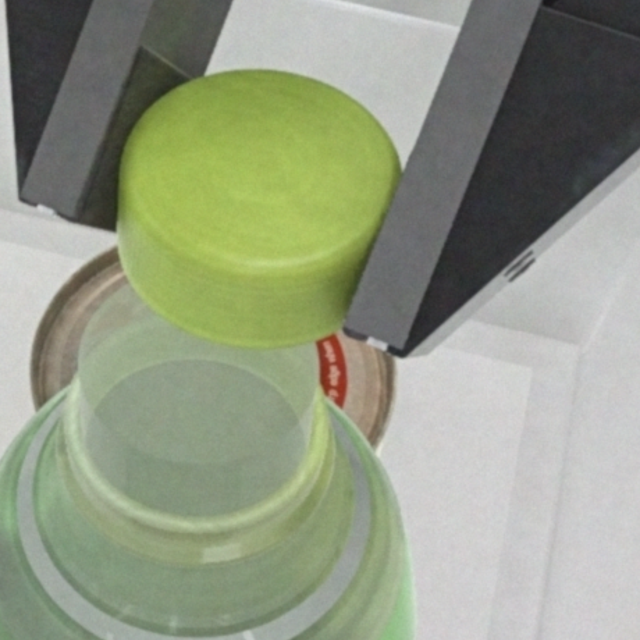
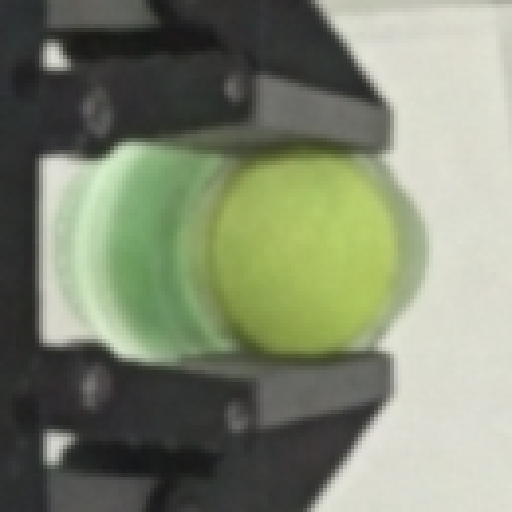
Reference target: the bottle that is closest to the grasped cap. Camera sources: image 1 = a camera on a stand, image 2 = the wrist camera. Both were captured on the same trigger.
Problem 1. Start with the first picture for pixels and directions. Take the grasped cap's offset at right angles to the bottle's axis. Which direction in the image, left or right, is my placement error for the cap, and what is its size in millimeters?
Right, 5.2 mm

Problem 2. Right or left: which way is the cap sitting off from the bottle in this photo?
right

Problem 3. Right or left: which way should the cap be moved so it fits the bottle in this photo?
left

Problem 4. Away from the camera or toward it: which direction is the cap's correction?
Toward the camera.

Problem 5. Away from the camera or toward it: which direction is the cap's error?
Away from the camera.
